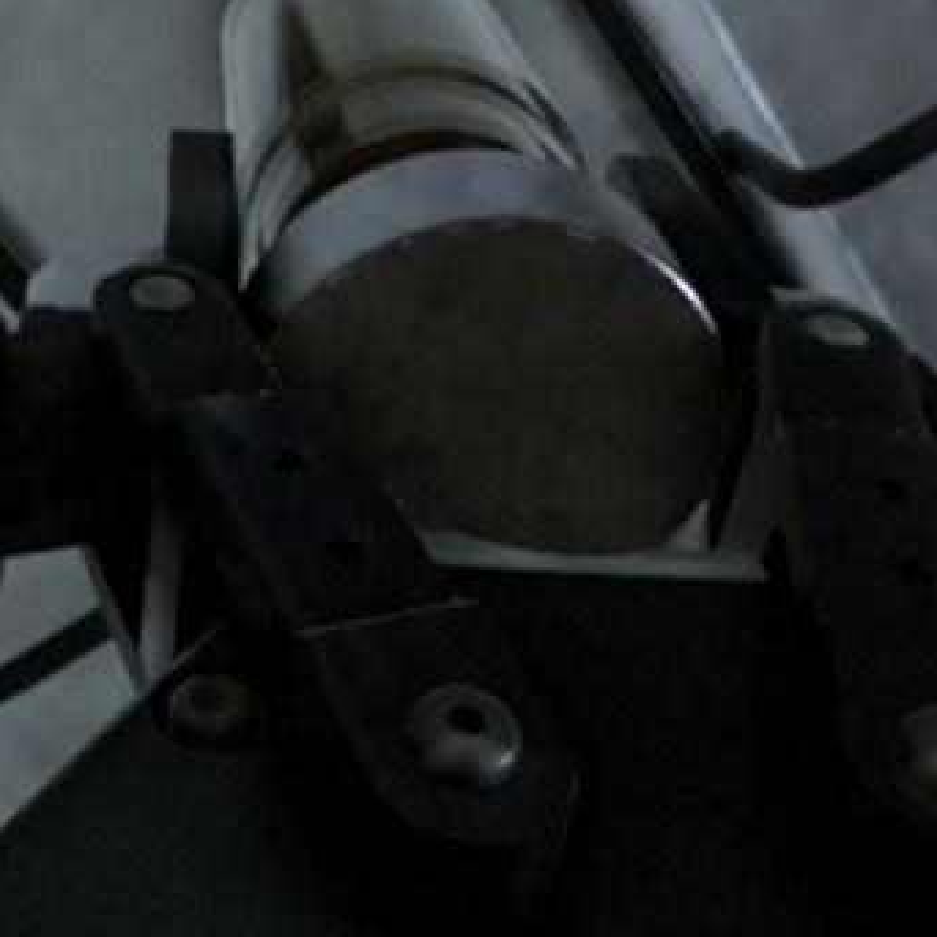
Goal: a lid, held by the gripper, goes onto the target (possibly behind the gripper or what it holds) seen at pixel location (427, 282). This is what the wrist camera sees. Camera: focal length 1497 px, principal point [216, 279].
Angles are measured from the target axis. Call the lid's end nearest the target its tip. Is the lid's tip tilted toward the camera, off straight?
Yes.

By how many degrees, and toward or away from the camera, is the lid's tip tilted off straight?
3 degrees, toward the camera.

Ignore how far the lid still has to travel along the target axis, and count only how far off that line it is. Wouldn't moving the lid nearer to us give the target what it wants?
No

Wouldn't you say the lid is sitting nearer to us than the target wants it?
Yes

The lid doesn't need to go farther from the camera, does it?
Yes, it does.
